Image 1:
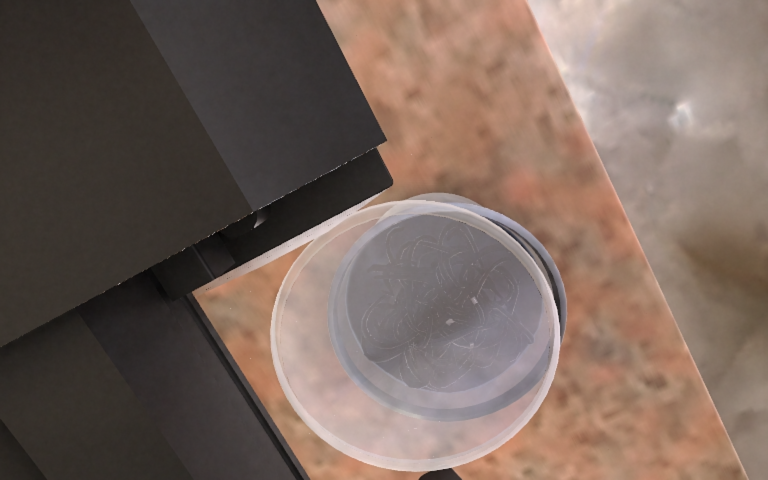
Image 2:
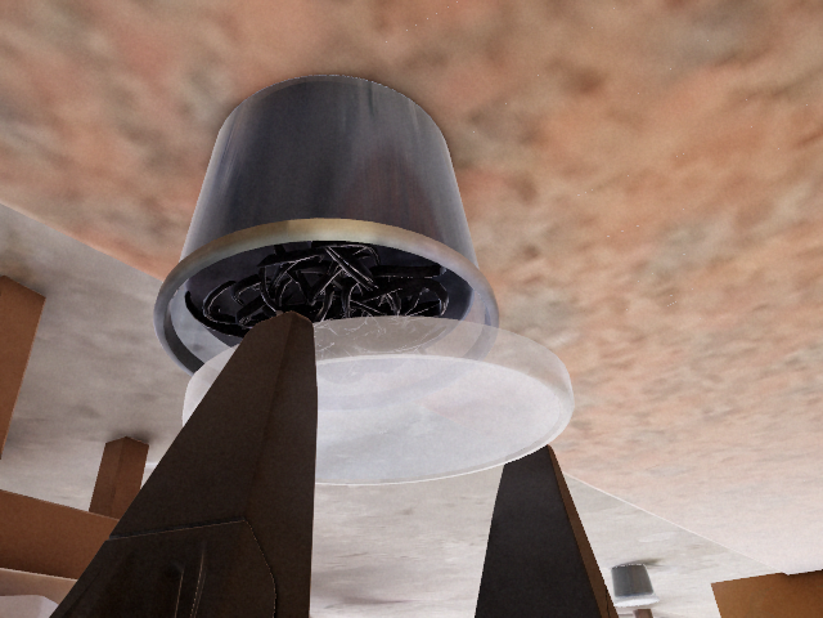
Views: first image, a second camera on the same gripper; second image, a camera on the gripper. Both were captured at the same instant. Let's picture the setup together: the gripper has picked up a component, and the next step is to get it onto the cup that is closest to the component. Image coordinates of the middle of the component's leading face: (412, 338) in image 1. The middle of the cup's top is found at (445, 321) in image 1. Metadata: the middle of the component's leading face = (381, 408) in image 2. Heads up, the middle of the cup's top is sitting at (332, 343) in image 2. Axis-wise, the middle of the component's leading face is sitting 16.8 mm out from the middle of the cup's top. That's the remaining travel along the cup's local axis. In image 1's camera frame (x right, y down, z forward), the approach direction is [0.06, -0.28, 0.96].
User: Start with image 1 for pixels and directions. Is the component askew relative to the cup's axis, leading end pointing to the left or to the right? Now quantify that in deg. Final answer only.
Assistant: left, 1°

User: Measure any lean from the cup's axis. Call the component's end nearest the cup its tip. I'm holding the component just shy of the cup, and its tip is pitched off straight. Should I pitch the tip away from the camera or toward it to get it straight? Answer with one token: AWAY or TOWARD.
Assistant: TOWARD

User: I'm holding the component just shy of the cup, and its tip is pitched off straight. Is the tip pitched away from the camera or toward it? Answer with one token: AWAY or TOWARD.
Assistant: AWAY

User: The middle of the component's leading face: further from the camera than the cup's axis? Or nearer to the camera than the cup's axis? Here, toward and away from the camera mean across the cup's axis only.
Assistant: nearer

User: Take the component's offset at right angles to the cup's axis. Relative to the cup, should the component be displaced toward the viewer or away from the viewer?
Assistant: Away from the viewer
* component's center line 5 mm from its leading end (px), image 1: (413, 345)
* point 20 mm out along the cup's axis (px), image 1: (450, 352)
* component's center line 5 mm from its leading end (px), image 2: (382, 429)
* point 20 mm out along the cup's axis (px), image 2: (331, 423)
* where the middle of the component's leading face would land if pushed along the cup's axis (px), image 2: (379, 342)
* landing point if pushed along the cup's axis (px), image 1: (412, 313)
